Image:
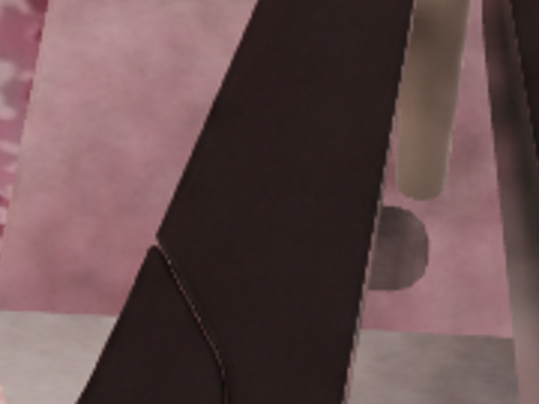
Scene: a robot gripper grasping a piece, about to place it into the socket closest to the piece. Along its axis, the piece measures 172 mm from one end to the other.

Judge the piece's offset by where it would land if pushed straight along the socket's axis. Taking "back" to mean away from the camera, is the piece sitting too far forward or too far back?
too far forward

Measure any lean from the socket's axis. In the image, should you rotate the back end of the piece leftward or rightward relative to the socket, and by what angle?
Rightward, 3°

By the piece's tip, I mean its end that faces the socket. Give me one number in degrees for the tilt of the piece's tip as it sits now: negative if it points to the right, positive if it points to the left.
-3°

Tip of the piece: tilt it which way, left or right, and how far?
3° to the left

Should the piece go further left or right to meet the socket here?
left

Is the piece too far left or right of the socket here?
right

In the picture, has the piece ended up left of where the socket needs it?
No
